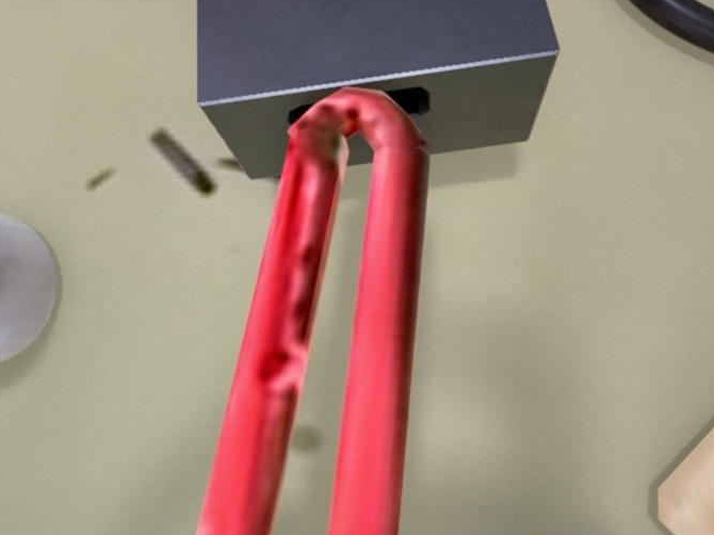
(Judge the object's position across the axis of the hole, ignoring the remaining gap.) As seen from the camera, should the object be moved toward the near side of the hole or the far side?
far

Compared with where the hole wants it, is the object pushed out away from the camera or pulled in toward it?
Pulled in

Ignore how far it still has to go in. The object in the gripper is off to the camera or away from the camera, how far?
To the camera, 8.9 mm.

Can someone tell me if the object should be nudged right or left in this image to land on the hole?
It should be nudged left.

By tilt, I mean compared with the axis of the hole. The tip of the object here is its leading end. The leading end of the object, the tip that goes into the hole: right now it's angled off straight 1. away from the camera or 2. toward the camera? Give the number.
2

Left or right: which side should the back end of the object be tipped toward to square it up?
Right

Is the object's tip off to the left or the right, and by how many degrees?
The right, 15°
